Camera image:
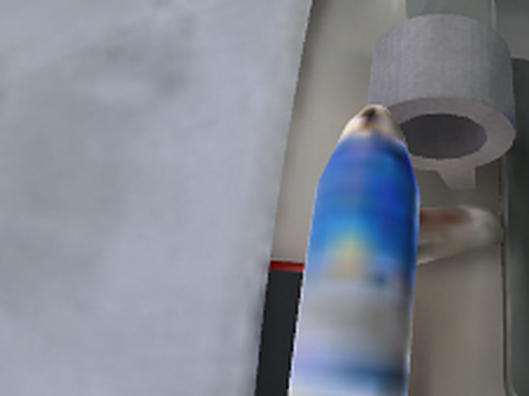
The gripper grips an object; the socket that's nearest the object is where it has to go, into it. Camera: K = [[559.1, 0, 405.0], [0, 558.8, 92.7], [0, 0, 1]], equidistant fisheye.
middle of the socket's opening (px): (440, 138)
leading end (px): (376, 111)
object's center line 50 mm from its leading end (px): (355, 311)
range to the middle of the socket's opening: 15.1 cm
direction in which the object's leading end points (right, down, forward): [0.07, -0.83, 0.56]
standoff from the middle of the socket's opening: 0.8 mm
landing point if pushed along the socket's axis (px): (376, 108)
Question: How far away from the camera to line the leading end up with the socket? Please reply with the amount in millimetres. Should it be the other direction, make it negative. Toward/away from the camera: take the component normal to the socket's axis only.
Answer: 13.4
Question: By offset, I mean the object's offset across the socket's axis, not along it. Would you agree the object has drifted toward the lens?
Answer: Yes
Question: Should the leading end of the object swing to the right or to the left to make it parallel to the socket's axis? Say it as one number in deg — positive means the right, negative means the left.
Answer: -0.9
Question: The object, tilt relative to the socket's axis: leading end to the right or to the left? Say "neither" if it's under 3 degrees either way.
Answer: neither
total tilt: 1.0 degrees
